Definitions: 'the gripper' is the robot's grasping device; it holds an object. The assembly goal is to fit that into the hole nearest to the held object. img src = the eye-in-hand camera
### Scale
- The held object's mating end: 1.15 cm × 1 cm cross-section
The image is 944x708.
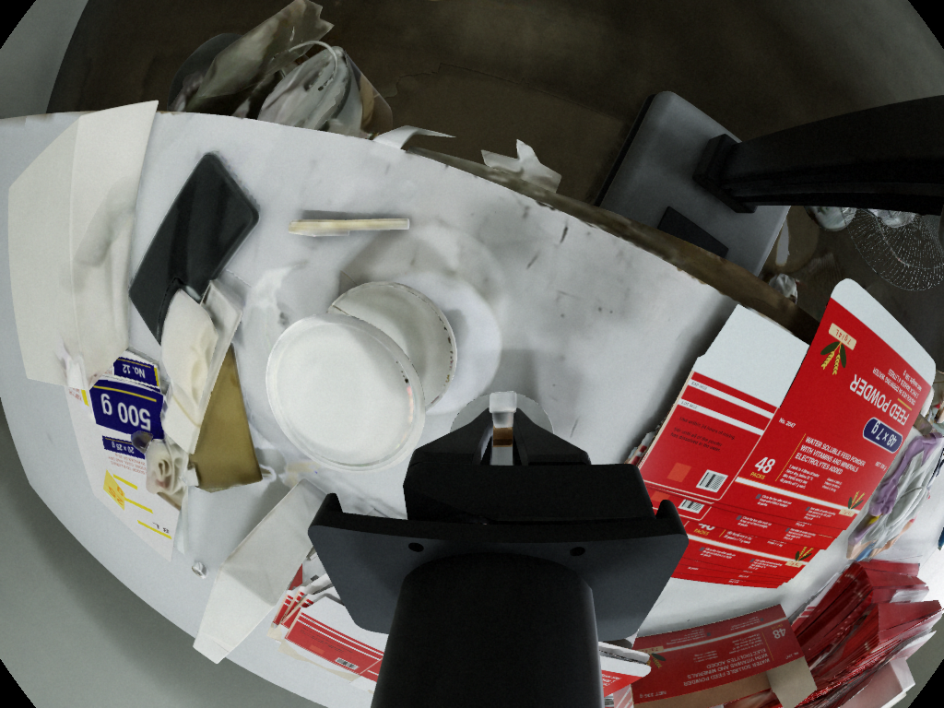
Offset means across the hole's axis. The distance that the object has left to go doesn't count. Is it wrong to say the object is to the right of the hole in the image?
No

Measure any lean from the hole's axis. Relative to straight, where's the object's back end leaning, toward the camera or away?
It's leaning toward the camera.
